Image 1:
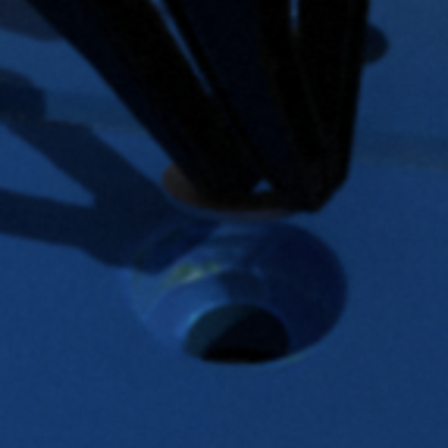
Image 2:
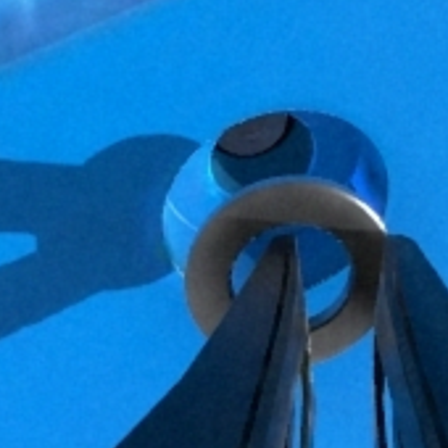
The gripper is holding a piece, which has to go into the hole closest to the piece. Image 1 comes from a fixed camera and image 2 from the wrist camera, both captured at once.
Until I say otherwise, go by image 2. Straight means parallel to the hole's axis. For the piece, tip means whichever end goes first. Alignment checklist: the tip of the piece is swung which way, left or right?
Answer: right
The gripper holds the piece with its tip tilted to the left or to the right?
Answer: The tip is tilted to the right.
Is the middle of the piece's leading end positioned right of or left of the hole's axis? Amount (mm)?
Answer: 1.0 mm left
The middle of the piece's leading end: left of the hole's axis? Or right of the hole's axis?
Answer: left
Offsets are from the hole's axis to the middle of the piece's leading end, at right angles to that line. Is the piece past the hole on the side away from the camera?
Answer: No
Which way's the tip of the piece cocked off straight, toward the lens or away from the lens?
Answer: Away
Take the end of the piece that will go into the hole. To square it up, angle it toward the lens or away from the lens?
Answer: Toward the lens
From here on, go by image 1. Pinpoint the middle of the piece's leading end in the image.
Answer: [247, 184]
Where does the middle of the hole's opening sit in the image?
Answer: [239, 282]
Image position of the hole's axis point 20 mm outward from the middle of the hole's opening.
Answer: [240, 197]
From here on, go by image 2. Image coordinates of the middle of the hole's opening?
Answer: [280, 211]
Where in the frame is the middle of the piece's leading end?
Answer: [290, 268]
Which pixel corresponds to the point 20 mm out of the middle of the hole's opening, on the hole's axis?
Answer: [308, 303]
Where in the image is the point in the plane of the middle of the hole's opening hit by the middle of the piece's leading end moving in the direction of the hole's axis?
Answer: [266, 187]
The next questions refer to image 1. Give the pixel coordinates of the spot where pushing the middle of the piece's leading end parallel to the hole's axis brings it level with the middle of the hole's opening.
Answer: [245, 261]
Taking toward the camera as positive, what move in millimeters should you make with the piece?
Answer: 5.9 mm
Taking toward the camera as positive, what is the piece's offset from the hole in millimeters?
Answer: -5.9 mm
